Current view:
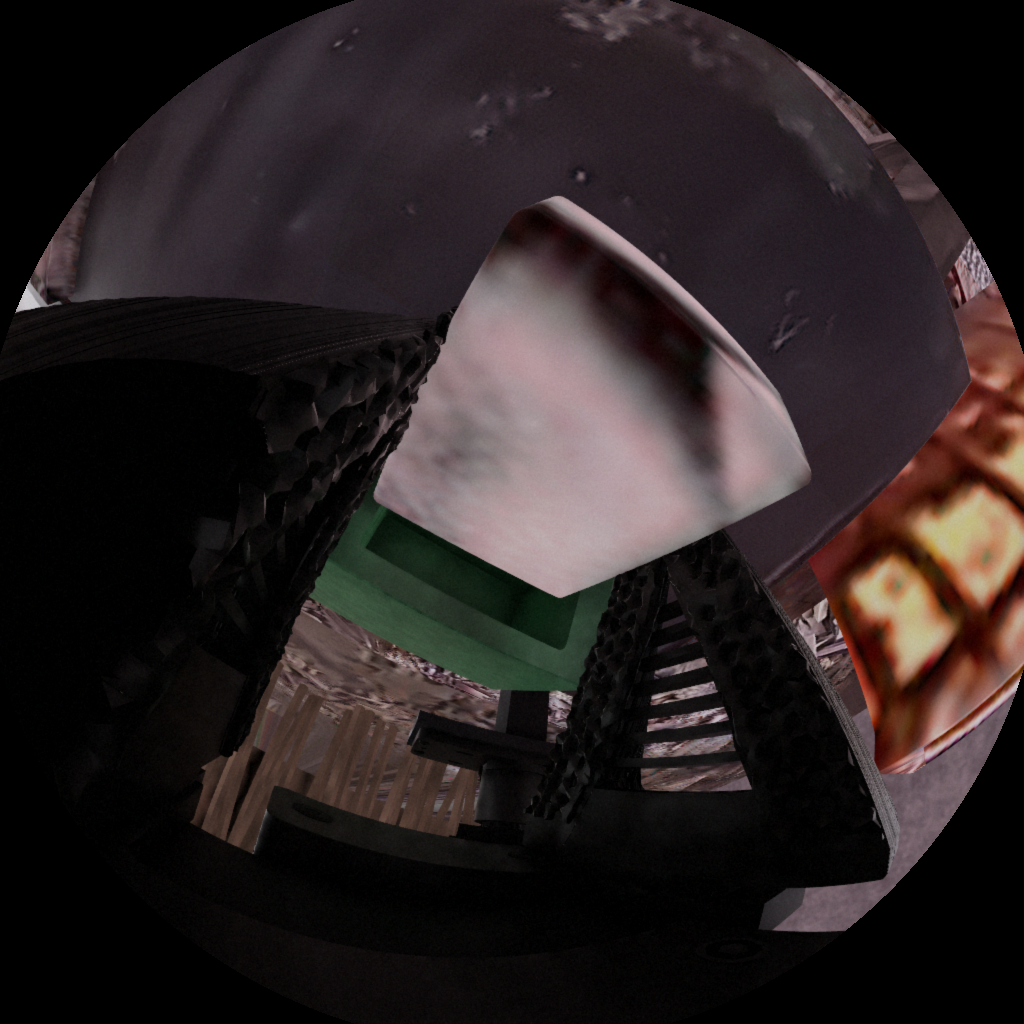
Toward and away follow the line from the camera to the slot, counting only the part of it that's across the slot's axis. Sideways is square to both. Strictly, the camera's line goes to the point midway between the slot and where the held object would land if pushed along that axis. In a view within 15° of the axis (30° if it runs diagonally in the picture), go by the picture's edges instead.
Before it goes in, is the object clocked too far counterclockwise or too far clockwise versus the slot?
counterclockwise

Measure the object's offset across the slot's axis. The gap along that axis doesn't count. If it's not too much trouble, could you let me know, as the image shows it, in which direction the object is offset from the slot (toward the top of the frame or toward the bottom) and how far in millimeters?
Toward the top of the frame, 8 mm

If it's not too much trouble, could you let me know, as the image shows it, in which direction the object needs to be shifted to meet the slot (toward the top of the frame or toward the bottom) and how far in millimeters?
Toward the bottom of the frame, 8 mm

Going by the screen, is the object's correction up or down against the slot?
The correction is down on the screen.

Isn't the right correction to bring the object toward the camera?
Yes

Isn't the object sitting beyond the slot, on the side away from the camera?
Yes

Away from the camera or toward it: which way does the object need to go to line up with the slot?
toward
